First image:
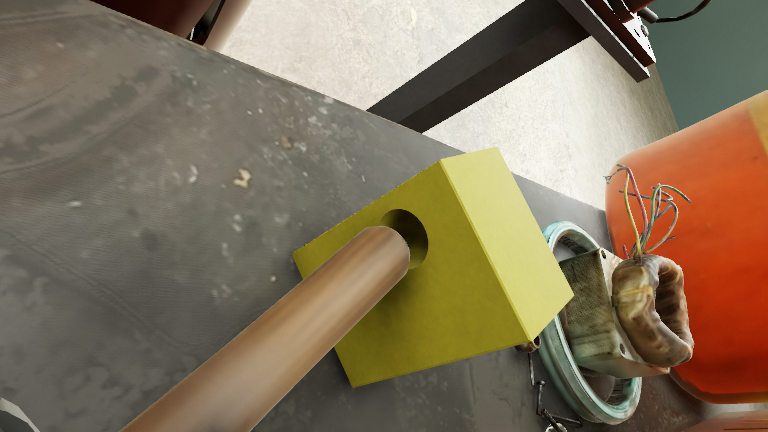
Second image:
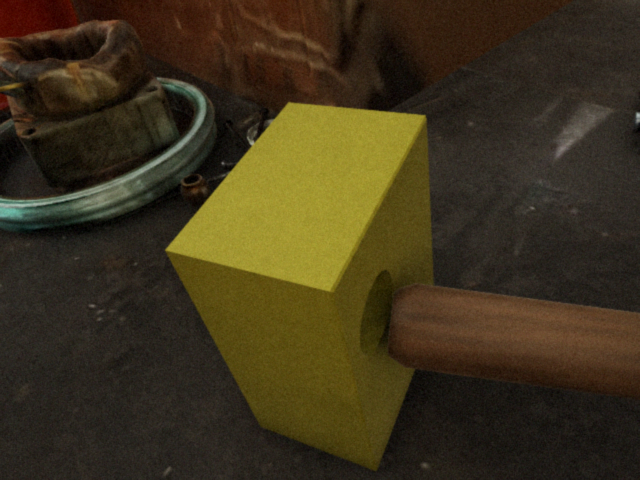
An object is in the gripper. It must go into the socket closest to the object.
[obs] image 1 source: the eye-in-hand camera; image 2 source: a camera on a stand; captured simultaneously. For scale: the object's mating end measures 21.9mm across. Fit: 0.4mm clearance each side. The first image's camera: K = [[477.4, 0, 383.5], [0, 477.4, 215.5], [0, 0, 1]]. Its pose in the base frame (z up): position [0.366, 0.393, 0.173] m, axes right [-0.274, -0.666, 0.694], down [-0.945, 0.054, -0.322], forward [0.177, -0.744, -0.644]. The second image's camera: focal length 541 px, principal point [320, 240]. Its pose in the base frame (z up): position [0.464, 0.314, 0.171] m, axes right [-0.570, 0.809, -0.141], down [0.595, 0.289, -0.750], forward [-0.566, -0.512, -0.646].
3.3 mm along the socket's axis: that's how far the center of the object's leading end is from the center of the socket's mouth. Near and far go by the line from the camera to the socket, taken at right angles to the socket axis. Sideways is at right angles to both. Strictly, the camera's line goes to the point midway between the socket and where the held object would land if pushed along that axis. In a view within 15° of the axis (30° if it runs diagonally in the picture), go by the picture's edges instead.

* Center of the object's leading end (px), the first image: [390, 245]
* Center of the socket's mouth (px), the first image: [401, 239]
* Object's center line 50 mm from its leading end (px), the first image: [293, 334]
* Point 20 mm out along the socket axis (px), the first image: [366, 254]
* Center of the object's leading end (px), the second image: [390, 322]
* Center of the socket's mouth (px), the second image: [377, 312]
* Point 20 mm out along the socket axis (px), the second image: [453, 332]
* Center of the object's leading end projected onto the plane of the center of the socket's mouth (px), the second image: [378, 319]
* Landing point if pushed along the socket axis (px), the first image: [396, 243]
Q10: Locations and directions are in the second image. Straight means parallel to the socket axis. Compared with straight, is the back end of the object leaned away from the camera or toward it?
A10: Away from the camera
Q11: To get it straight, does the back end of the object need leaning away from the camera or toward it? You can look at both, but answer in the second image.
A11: Toward the camera
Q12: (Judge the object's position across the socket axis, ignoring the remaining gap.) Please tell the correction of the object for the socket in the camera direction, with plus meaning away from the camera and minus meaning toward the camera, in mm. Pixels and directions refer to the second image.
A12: -3 mm
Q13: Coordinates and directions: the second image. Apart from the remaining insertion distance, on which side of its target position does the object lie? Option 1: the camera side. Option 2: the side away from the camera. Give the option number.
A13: 2
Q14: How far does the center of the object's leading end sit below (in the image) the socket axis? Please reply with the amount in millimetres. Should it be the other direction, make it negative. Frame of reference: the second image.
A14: 2
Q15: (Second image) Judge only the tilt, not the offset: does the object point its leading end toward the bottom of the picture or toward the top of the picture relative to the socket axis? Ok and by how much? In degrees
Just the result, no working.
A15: Down, 7°
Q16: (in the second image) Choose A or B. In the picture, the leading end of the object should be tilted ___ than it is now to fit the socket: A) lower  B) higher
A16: B
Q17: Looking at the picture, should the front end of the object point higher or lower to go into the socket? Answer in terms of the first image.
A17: lower
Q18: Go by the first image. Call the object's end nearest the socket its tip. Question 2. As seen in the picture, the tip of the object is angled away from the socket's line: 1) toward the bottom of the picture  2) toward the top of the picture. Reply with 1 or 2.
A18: 2
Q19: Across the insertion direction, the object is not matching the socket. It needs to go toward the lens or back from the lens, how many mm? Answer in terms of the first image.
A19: Toward the lens, 3 mm.
